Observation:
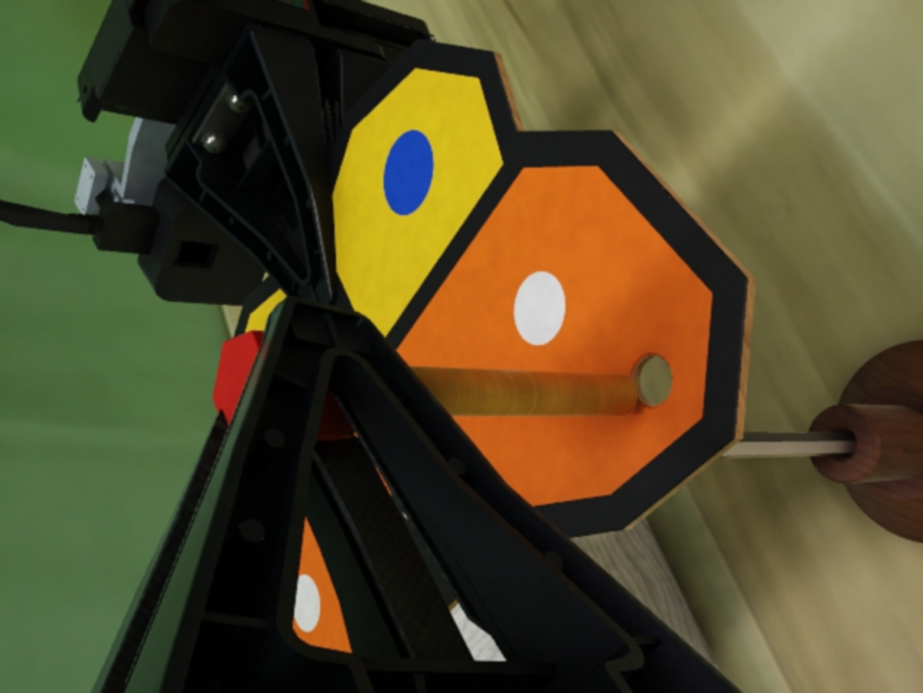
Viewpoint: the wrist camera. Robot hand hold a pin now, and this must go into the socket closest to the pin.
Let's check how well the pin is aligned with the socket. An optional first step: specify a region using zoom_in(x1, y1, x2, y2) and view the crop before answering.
zoom_in(470, 320, 690, 540)
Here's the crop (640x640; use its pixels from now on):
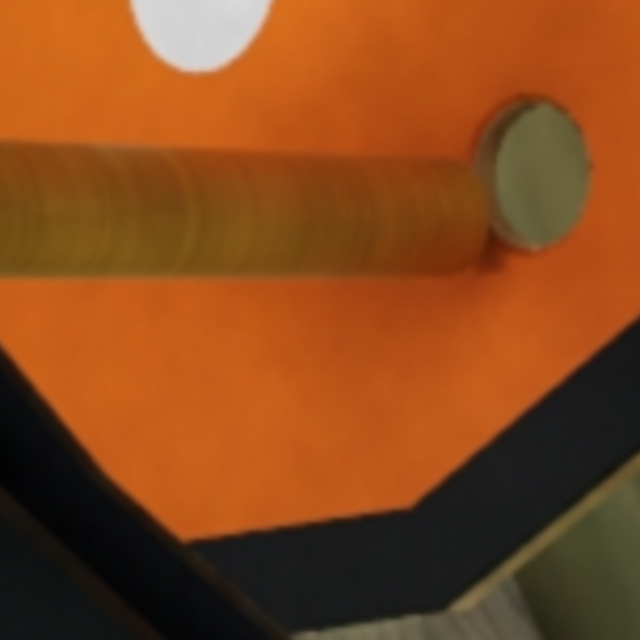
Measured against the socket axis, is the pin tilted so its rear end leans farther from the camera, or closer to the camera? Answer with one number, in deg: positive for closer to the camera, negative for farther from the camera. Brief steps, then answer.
If it were straight, the pin would be seen about 41° from end-on
It's seen about 41° from end-on
Its rear end leans 41 - 41 = 0°
=> 0
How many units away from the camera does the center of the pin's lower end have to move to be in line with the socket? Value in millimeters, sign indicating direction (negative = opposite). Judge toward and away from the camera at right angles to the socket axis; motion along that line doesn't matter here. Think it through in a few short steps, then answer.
Leading end at [457, 217], socket at [526, 175]
Gap along the axis ≈ 2.4 mm
Pushed straight in, it lands at [481, 218]
Its miss has a component of 44.6 px farther from the camera
Scale that way ≈ 11.73 px/mm
Offset = 44.6 / 11.73 = 3.8 mm
=> -3.8
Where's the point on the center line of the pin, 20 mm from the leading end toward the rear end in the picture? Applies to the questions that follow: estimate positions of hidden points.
[242, 213]
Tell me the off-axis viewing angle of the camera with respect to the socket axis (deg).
40
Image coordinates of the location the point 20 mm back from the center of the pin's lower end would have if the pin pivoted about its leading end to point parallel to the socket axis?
[240, 213]
